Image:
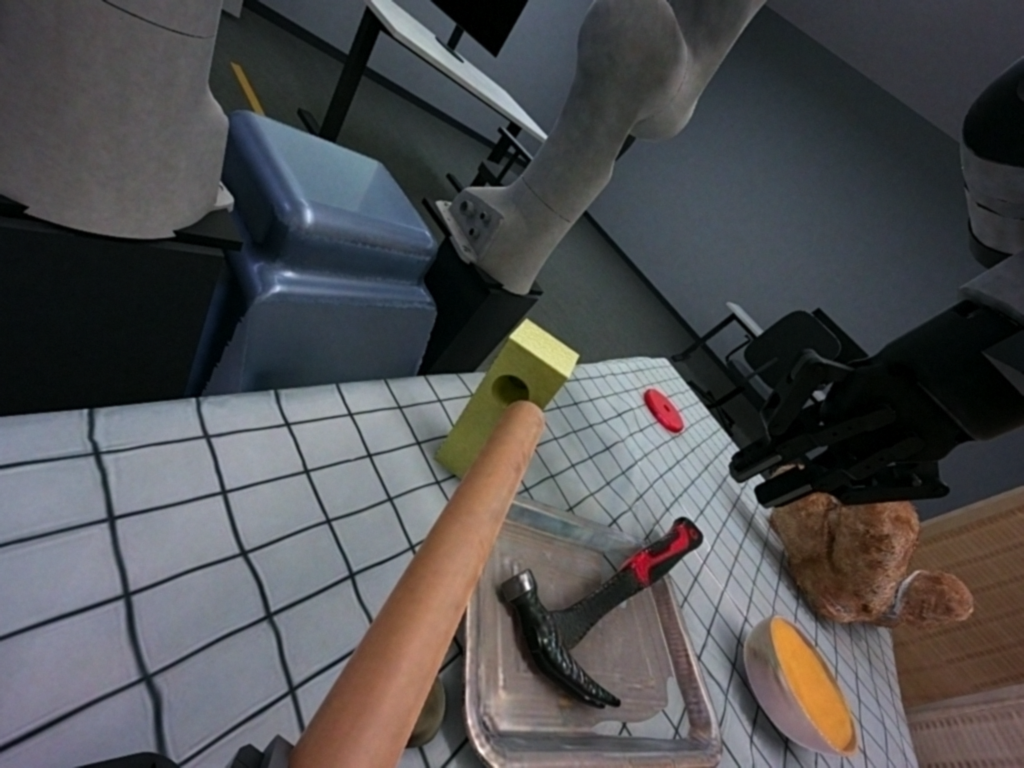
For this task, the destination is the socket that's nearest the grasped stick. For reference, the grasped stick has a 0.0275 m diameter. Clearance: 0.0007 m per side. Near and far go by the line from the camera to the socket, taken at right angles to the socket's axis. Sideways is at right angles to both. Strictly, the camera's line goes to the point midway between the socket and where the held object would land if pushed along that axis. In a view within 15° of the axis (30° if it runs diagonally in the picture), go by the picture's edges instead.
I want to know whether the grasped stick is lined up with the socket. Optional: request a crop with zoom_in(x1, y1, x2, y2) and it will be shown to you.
zoom_in(410, 320, 620, 530)
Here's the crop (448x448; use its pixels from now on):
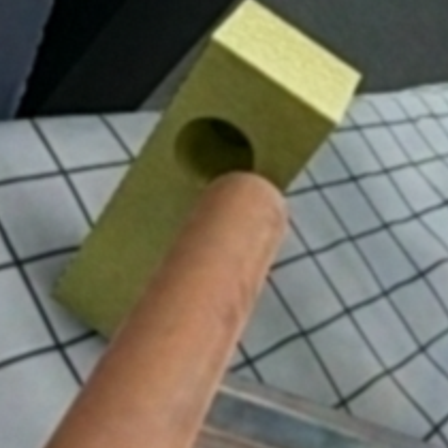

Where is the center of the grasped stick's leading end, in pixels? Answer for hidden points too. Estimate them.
(246, 209)

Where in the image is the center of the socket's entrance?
(213, 155)

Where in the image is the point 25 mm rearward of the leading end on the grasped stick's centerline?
(221, 254)

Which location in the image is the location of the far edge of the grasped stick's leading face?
(226, 238)

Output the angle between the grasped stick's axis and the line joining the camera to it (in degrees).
36

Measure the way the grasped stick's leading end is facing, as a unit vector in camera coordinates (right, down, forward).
[0.30, -0.45, 0.84]

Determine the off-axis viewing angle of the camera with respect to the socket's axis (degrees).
33

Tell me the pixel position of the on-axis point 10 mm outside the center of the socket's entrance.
(204, 168)

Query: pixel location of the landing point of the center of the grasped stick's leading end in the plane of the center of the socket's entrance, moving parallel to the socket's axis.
(268, 168)

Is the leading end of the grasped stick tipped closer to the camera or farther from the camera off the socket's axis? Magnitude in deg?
1 degree closer

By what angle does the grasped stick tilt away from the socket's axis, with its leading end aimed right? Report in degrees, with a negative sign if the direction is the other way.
-1

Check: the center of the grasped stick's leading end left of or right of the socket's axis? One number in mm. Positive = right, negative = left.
+18

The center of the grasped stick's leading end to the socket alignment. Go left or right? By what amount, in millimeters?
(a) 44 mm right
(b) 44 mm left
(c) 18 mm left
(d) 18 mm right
c
